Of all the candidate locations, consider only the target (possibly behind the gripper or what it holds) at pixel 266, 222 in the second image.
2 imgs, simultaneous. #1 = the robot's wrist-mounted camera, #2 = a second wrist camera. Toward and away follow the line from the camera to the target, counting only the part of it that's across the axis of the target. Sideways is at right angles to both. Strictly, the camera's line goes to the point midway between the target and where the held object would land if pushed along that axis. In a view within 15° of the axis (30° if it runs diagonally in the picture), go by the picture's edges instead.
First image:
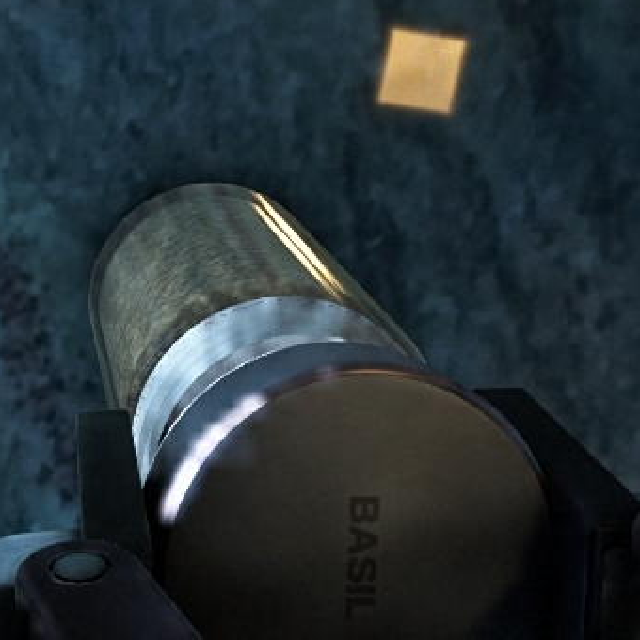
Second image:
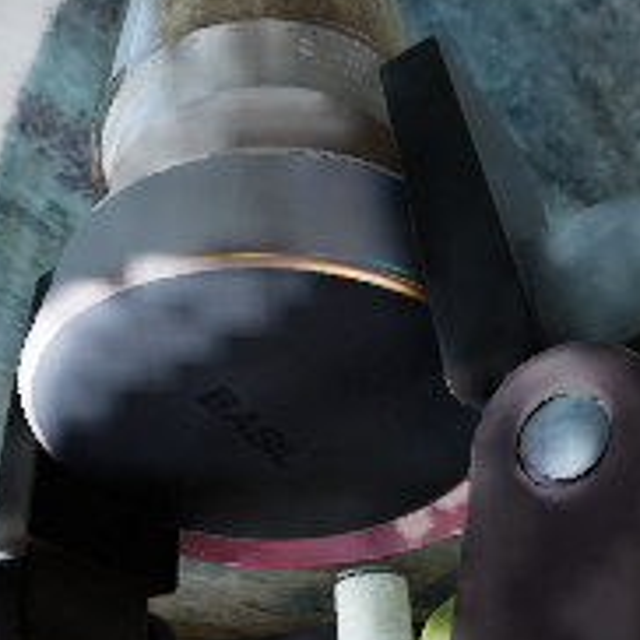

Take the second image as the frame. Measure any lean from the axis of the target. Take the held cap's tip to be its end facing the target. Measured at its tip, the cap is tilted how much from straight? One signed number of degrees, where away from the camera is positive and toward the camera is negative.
+6.1°
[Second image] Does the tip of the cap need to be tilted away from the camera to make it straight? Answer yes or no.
no
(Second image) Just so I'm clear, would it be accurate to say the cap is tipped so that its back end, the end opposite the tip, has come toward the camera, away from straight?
Yes
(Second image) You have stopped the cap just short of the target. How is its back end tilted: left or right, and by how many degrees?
Left, 2.0°
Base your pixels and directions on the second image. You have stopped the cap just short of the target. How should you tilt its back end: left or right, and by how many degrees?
Right, 2.0°
